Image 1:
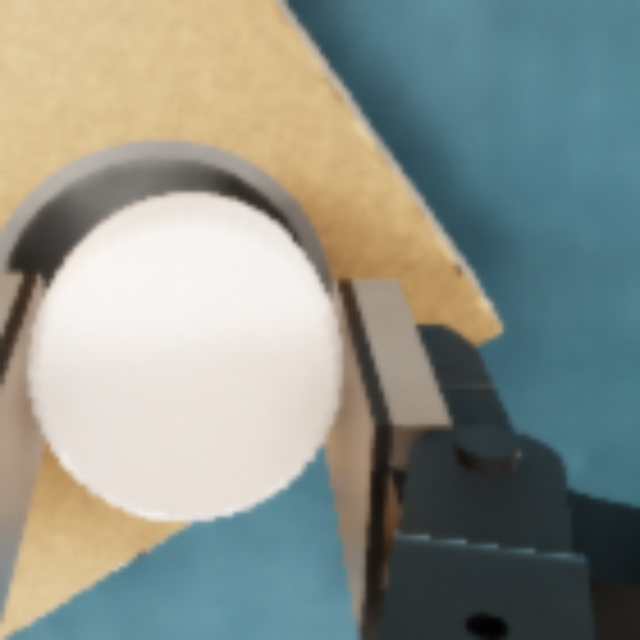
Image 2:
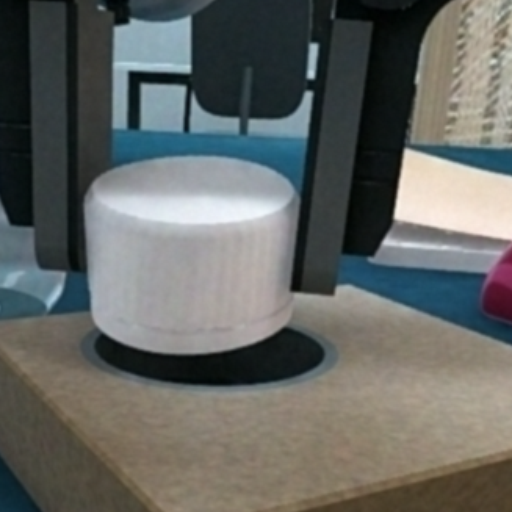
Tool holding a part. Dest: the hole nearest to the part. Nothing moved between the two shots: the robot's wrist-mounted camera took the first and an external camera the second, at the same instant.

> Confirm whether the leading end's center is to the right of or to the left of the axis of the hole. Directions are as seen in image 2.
Left

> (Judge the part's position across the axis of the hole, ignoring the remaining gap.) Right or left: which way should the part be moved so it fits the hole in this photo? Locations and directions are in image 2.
right

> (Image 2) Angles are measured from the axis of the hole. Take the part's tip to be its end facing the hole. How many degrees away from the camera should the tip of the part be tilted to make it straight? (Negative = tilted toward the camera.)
-11.4°

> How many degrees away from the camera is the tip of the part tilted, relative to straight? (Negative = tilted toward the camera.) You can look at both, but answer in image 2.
11.4°

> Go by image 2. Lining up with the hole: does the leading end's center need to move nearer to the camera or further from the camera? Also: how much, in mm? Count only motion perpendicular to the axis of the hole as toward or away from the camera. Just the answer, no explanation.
Nearer, 0.7 mm
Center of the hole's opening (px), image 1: x=156, y=307
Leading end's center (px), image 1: x=184, y=330
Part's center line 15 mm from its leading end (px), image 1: x=183, y=360
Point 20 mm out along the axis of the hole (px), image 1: x=154, y=380
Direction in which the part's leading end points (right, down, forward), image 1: [0.03, -0.11, 0.99]
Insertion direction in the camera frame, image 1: [0.02, -0.30, 0.95]
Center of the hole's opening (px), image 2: x=209, y=346
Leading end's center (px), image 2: x=191, y=309
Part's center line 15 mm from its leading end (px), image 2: x=193, y=220
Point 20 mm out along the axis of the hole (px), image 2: x=215, y=222
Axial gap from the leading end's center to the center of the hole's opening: 5.9 mm
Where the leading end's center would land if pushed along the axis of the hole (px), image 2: x=190, y=344
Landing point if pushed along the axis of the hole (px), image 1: x=183, y=310
